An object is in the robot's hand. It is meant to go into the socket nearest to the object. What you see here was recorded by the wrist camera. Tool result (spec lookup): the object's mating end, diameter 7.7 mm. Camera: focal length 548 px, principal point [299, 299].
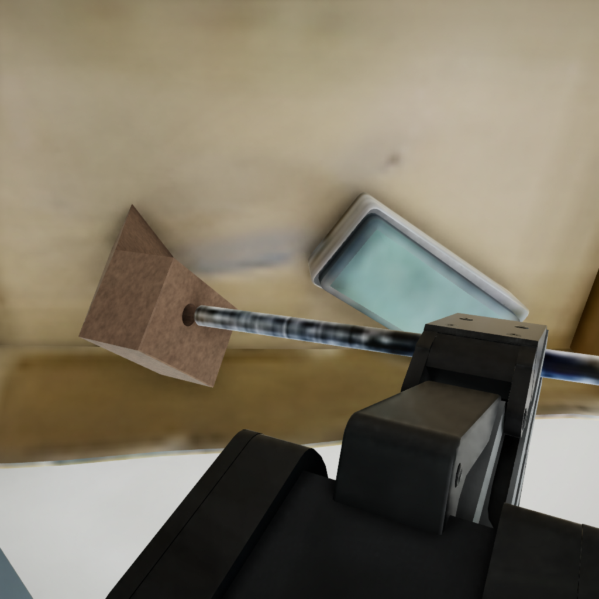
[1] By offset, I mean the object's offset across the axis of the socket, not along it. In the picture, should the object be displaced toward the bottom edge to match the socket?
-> Yes
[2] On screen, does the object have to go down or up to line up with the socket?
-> Down
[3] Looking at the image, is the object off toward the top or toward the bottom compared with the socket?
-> It's off toward the top of the image.
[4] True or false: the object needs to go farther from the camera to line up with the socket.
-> False
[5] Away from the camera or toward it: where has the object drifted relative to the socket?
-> Away from it
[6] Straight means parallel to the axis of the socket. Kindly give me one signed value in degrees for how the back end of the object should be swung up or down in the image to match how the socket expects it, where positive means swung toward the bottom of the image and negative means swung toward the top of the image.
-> +2.2°
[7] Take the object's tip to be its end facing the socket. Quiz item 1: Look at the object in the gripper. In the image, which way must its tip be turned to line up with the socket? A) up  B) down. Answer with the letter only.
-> A
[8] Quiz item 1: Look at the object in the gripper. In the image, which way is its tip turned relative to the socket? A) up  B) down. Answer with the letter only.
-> B
